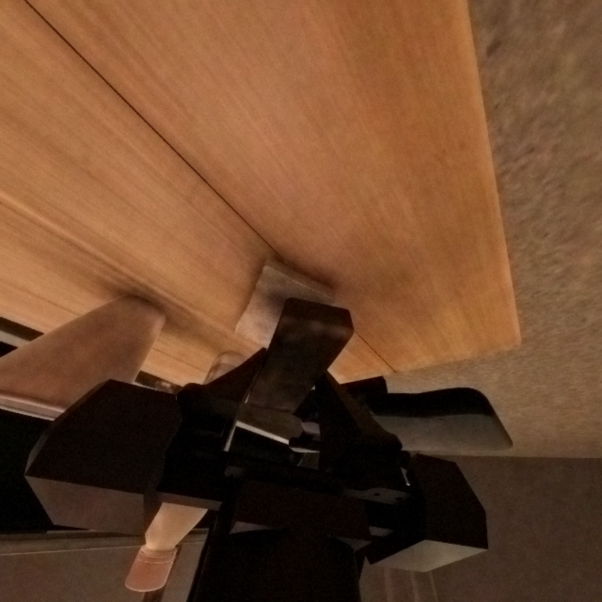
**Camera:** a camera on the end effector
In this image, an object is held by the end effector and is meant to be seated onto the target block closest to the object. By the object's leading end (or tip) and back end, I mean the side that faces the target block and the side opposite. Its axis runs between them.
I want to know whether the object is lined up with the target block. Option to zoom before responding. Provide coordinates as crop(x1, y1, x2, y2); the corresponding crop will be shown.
crop(180, 230, 460, 510)
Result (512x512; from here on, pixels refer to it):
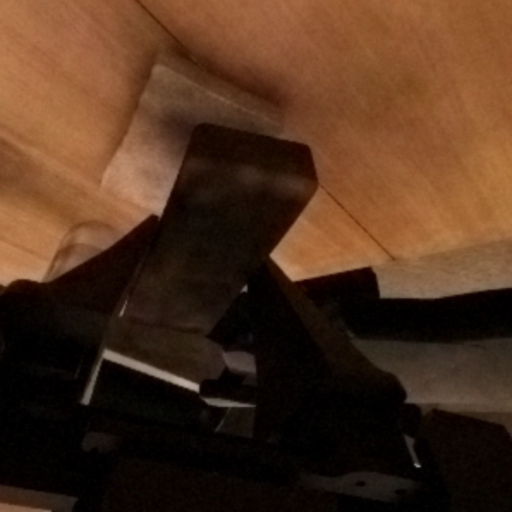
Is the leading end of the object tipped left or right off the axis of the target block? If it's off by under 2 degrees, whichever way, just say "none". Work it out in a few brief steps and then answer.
Leading end at (207, 224)
20 mm back along its center line: (203, 257)
If it were straight, that would be at (201, 262)
The difference has a component of 0.6 px right
At about 2.1 px/mm, that's 0.6 / 2.1 = 0.3 mm
Its back end leans asin(0.3 / 20) = 1° that way, so its leading end points left
So: none
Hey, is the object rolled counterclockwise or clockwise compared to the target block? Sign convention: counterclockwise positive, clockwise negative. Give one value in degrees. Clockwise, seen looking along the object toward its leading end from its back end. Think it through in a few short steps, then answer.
Across its leading end, its midline runs from (161, 210) to (251, 238)
Matched to the target block, that would run from (163, 206) to (248, 242)
So it's rolled about 8° counterclockwise
So: 8
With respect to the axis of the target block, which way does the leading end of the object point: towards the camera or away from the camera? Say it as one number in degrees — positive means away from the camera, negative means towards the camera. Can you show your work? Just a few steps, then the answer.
If it were straight, the object would be seen about 61° from end-on
It's seen about 49° from end-on
Its back end leans 61 - 49 = 12° towards the camera, so its leading end points away from the camera
So: 12
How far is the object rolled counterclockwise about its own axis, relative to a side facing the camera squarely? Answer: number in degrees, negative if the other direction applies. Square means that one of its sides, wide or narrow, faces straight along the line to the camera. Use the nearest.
-14
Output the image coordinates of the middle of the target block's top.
(177, 165)
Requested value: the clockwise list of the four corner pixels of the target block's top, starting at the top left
(153, 65), (286, 131), (191, 226), (95, 190)
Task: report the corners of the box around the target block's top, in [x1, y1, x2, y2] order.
[95, 65, 286, 226]
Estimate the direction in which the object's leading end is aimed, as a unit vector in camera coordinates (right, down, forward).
[0.06, -0.54, 0.84]
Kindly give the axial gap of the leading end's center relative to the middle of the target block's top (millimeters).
31.7 mm
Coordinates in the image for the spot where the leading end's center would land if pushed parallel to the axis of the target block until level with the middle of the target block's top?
(215, 176)
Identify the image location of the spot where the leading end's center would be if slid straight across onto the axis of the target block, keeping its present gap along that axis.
(164, 212)
